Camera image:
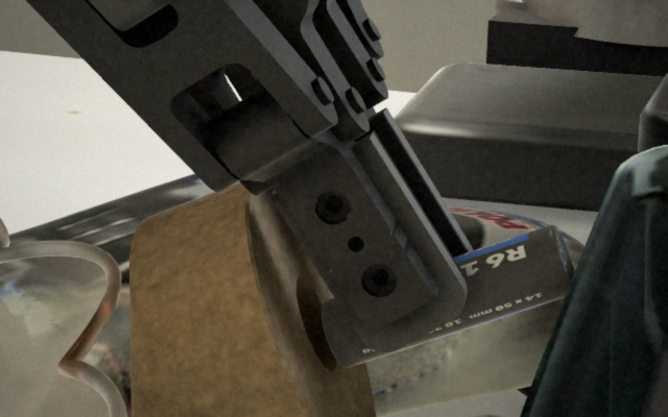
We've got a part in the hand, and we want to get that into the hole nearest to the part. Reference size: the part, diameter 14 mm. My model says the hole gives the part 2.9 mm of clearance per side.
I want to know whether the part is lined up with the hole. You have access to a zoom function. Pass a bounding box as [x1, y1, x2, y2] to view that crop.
[250, 47, 620, 417]
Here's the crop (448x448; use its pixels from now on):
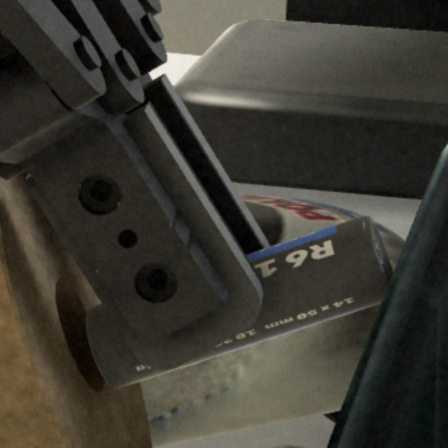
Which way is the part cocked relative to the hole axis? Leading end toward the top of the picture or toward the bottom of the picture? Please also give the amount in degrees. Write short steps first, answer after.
Leading end at (96,350)
30 mm back along its center line: (268,293)
If it were straight, that would be at (267,289)
The difference has a component of 3.8 px toward the bottom of the picture
At about 6.26 px/mm, that's 3.8 / 6.26 = 0.6 mm
Its tail end leans asin(0.6 / 30) = 1° that way, so its leading end points toward the top of the picture
=> Up, 1°
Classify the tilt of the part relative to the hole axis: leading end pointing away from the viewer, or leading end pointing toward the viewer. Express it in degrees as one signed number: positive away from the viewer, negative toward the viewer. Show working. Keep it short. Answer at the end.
If it were straight, the part would be seen about 76° from end-on
It's seen about 75° from end-on
Its tail end leans 76 - 75 = 1° toward the viewer, so its leading end points away from the viewer
=> +1
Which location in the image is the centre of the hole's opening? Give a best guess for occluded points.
(80,335)
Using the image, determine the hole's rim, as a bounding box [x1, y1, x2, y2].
[55, 278, 104, 392]
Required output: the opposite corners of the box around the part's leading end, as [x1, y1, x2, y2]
[78, 310, 112, 391]
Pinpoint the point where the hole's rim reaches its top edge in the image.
(60,278)
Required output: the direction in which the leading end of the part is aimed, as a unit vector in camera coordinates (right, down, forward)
[-0.92, 0.32, 0.23]
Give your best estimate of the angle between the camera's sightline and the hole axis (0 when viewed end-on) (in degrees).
76°
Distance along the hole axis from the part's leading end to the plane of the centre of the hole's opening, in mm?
2.1 mm
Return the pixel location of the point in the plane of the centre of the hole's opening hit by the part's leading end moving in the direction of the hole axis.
(84,354)
